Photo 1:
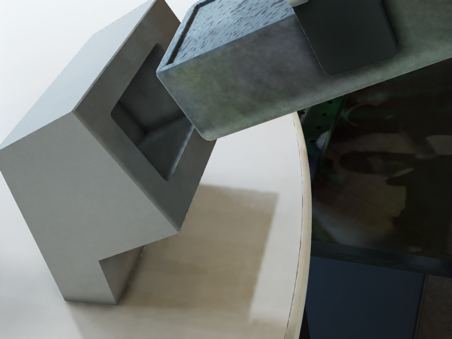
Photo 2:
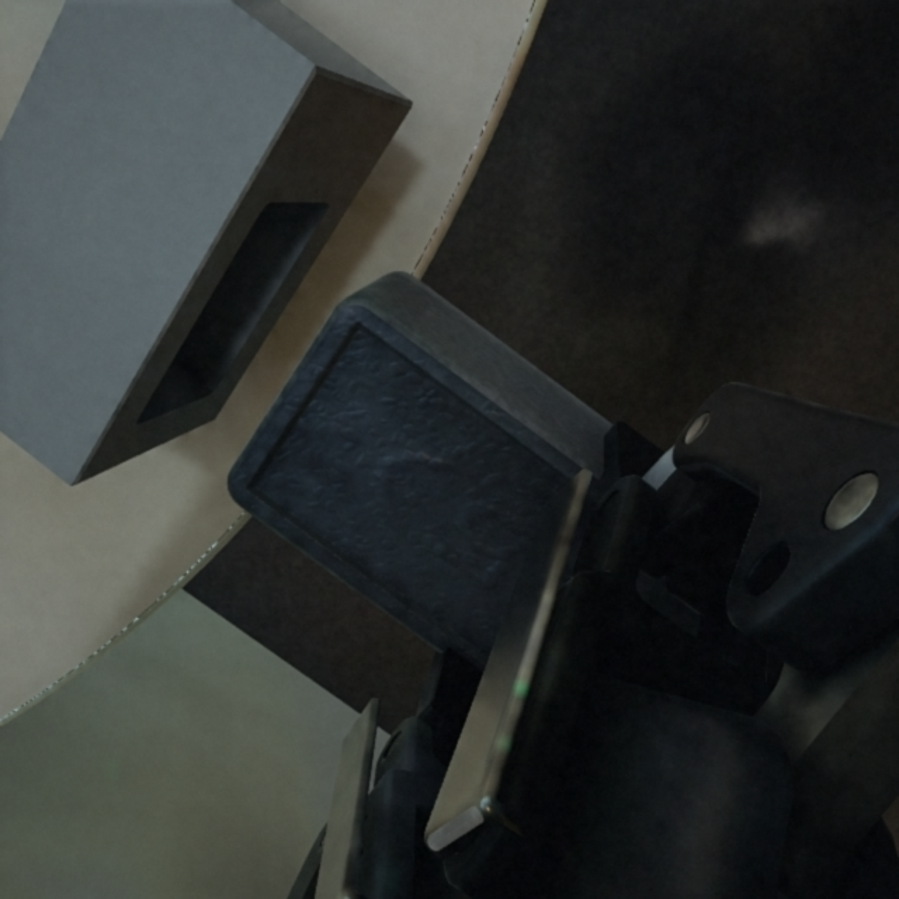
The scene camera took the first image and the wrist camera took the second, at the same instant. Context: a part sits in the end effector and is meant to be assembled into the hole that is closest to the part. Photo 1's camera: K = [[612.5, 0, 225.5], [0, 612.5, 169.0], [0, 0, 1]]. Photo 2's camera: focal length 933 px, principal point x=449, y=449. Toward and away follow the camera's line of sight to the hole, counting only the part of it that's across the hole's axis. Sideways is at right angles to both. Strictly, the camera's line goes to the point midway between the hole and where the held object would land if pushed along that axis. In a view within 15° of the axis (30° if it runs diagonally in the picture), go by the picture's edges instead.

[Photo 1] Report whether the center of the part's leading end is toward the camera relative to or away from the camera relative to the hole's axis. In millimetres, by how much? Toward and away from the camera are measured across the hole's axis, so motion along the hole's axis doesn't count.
Toward, 1.1 mm
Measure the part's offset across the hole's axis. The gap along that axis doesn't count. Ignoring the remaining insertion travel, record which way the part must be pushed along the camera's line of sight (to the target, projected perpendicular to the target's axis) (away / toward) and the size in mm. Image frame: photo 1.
Away, 1.1 mm
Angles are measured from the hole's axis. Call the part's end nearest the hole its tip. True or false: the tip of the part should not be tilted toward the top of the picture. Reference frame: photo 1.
True
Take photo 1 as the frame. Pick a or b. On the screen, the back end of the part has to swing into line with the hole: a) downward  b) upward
b
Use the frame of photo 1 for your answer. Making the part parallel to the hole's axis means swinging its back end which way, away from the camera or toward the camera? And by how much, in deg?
Toward, 1°
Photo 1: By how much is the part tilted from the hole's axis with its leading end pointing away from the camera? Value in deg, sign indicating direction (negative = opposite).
-1
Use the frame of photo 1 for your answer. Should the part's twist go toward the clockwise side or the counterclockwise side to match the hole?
clockwise
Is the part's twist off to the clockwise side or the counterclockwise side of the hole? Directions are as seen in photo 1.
counterclockwise
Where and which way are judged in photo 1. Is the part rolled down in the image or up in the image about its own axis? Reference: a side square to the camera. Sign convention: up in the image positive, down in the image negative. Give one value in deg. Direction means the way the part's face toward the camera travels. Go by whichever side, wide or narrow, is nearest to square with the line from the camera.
-24
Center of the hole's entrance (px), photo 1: x=162, y=109
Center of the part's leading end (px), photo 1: x=194, y=72
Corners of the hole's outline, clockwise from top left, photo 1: x=157, y=41, x=205, y=104, x=168, y=184, x=108, y=114
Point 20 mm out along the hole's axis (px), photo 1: x=202, y=89
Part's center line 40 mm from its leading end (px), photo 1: x=291, y=31
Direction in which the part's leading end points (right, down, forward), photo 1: [-0.83, 0.26, 0.49]
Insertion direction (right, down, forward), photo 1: [-0.80, 0.31, 0.51]
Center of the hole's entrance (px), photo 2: x=236, y=310
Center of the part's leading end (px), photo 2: x=306, y=372
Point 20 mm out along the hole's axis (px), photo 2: x=312, y=369
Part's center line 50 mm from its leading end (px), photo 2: x=508, y=521
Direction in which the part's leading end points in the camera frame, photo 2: [-0.80, -0.60, -0.03]
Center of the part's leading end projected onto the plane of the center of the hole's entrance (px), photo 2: x=224, y=308
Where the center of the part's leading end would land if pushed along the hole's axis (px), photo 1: x=152, y=93
